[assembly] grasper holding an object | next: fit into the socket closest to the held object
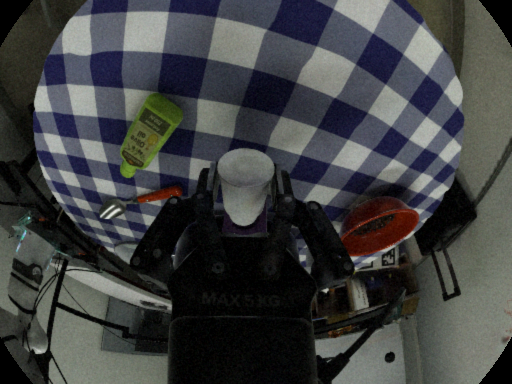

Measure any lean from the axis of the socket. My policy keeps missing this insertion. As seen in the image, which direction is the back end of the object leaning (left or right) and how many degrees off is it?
Right, 9 degrees

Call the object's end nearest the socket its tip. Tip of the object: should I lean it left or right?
Right.

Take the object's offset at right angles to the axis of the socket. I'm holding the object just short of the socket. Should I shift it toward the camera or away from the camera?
I should shift it away from the camera.

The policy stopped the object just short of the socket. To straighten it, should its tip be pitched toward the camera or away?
Its tip should be pitched toward the camera.

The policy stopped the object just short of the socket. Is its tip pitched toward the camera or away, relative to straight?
Its tip is pitched away from the camera.
